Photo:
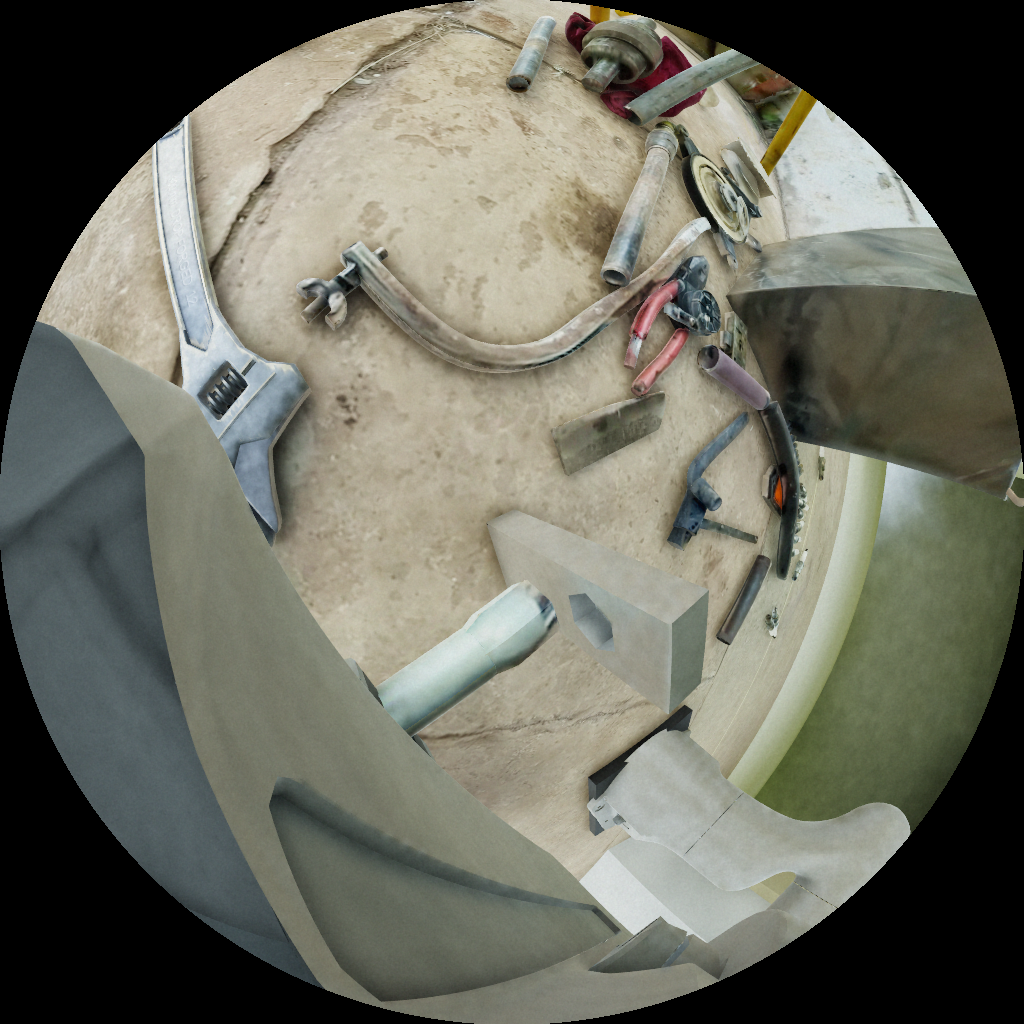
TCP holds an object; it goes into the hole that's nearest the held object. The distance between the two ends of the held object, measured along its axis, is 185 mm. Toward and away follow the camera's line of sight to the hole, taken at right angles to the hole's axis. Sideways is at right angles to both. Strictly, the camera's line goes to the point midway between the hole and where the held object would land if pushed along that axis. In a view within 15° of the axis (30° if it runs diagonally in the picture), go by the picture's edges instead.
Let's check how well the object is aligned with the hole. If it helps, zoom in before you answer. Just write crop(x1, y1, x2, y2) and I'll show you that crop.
crop(270, 440, 660, 830)
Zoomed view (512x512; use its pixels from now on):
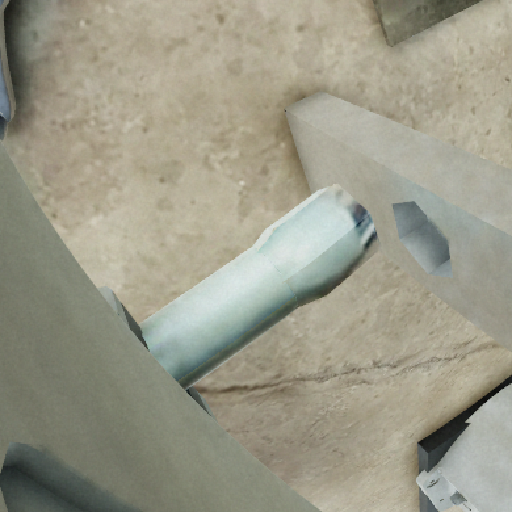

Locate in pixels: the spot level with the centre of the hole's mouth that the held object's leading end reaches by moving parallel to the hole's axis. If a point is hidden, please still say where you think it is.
(391, 193)

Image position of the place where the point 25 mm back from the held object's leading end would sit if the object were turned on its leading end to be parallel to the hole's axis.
(278, 256)

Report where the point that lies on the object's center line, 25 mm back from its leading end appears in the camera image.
(286, 266)

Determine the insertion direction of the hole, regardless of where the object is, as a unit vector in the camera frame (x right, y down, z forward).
[0.85, -0.38, 0.37]

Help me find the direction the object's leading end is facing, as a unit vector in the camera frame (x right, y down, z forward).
[0.75, -0.46, 0.48]

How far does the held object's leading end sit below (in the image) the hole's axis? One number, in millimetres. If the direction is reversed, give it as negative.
-17.7

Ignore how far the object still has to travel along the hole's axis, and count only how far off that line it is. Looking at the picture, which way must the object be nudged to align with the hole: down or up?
Down

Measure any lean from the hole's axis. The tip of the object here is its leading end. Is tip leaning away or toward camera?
away

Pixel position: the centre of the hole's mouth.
(421, 240)

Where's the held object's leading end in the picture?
(350, 216)
